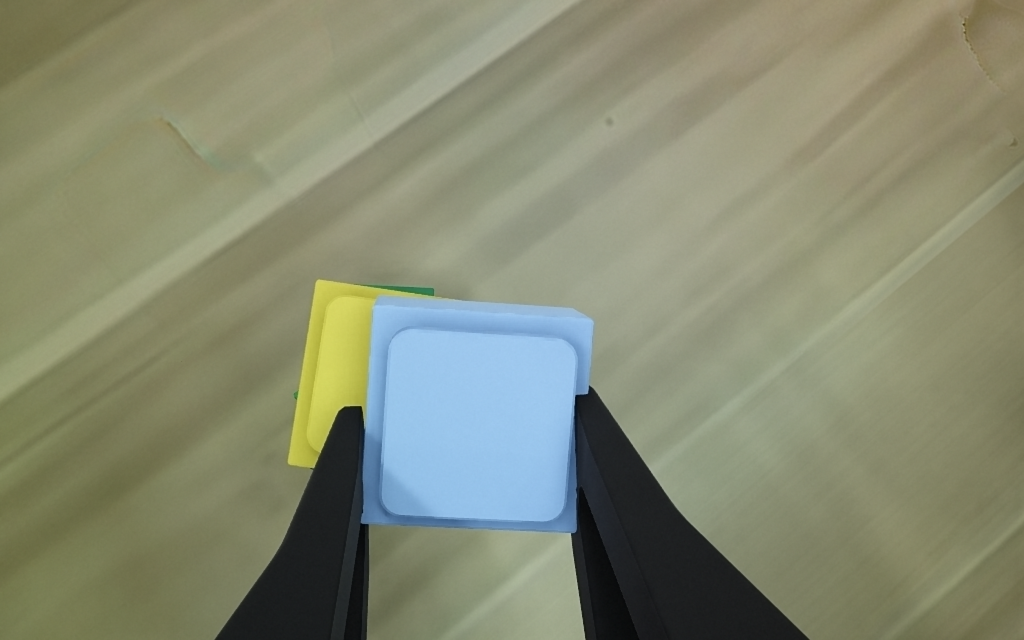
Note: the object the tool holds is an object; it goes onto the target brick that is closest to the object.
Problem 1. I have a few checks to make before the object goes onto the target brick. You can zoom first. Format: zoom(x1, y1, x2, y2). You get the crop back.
zoom(210, 70, 780, 640)
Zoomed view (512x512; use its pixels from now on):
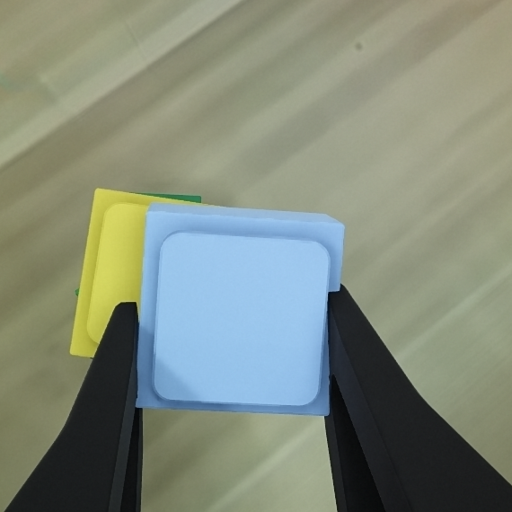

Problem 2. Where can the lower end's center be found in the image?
(233, 295)

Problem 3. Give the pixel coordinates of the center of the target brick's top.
(167, 279)

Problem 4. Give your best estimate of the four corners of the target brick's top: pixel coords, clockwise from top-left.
(105, 198), (247, 219), (229, 361), (83, 342)

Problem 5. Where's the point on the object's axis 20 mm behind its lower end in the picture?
(240, 316)

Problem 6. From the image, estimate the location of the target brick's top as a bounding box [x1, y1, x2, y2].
[83, 198, 247, 361]

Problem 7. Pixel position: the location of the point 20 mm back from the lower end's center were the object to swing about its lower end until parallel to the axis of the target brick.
(245, 289)

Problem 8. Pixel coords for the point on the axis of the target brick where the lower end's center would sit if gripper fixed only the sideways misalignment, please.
(168, 277)

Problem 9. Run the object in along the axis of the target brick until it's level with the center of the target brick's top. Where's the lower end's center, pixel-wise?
(230, 296)

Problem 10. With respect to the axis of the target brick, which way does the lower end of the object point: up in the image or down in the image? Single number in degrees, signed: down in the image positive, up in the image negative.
-13

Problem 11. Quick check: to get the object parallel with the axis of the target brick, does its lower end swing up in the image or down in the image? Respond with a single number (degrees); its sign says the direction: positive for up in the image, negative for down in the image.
-13

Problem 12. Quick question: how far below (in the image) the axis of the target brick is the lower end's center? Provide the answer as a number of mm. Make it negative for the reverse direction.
3

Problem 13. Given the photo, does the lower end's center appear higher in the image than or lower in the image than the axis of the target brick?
lower

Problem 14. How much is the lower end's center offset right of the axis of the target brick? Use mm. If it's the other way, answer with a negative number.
12

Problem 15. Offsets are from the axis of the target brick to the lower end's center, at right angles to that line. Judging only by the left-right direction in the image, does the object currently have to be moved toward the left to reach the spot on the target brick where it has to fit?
Yes

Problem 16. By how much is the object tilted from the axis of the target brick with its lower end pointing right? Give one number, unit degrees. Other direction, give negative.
2

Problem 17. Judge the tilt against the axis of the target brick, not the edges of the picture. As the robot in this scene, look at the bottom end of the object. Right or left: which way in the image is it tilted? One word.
right

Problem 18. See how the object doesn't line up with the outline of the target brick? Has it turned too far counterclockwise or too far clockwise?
counterclockwise

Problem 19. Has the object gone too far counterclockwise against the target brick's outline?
Yes

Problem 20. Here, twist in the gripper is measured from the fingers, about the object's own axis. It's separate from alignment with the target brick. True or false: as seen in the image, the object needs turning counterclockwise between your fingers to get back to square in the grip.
True

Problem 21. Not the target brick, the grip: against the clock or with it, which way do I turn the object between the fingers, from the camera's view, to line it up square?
against
